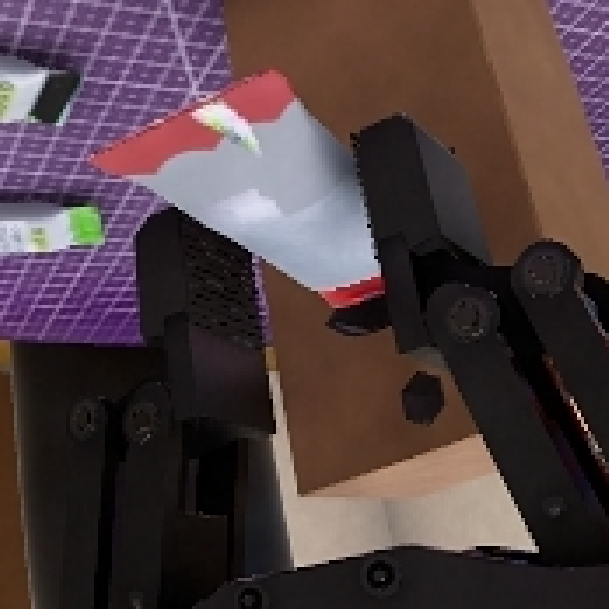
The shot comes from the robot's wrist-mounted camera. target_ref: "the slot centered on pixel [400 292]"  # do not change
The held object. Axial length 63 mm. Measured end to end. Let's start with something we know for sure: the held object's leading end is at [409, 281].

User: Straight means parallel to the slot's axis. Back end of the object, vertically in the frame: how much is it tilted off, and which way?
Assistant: 10°, up
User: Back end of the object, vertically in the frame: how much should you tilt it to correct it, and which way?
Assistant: 10°, down
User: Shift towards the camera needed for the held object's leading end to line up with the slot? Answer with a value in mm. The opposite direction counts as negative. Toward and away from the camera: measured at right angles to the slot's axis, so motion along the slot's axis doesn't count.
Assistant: -7
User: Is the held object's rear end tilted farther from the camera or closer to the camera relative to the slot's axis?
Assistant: closer
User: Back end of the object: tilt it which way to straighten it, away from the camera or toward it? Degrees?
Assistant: Away from the camera, 8°
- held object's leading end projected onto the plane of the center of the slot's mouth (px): [436, 288]
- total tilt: 13°
